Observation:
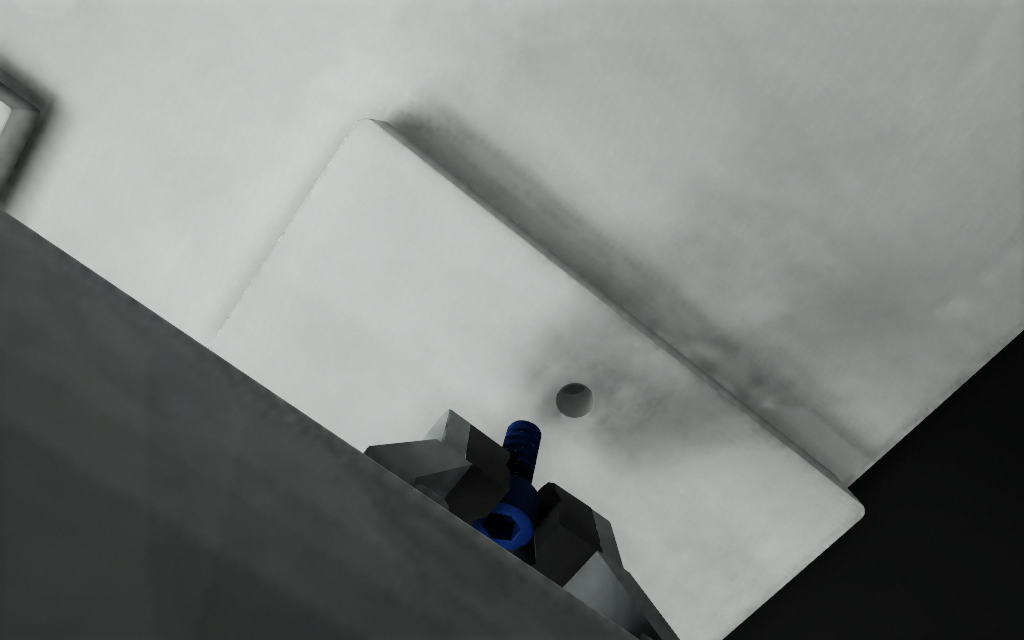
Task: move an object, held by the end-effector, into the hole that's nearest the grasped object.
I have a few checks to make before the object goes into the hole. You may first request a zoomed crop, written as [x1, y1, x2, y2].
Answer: [390, 360, 640, 610]
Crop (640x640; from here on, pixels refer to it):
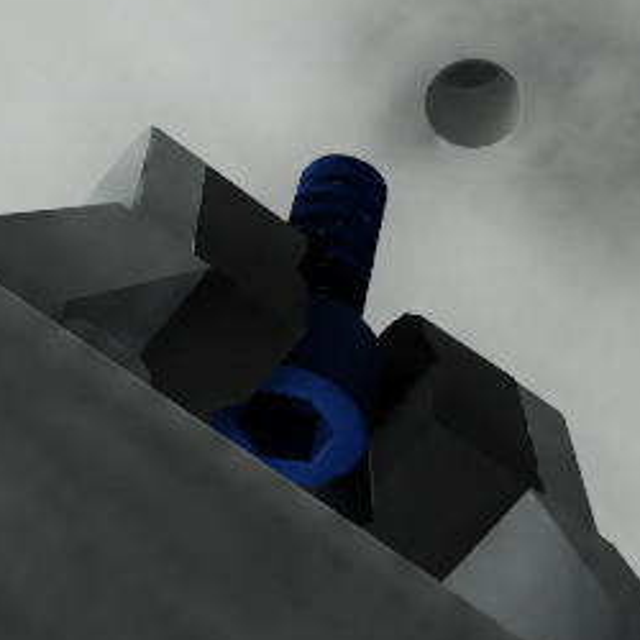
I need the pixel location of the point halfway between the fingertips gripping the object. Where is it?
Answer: (295, 323)
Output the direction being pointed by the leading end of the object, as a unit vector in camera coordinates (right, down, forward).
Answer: [0.17, -0.46, 0.87]
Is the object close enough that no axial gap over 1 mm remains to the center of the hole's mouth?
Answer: No
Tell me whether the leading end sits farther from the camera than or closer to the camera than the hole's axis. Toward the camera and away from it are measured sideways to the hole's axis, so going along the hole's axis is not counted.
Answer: Farther
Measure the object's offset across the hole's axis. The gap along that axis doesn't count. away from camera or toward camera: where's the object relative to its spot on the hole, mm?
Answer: away from camera, 3.8 mm
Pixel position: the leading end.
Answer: (343, 186)
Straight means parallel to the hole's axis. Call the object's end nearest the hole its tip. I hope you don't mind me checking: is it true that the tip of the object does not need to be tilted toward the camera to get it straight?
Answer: Yes
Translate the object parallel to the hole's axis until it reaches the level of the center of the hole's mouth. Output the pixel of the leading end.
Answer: (345, 146)
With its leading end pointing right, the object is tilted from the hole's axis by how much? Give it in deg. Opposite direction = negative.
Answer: 8
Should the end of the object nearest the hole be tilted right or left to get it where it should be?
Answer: left
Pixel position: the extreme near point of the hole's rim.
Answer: (472, 59)
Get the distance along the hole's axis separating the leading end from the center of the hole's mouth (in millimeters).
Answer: 7.9 mm
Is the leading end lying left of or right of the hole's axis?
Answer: Left
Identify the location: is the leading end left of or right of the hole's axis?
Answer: Left
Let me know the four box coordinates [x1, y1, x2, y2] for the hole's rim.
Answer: [426, 60, 521, 147]
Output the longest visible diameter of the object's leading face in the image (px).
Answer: 89 px
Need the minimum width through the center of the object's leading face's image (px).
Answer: 70 px
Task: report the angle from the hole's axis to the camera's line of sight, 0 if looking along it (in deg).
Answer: 25 deg
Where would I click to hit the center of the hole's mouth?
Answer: (474, 104)
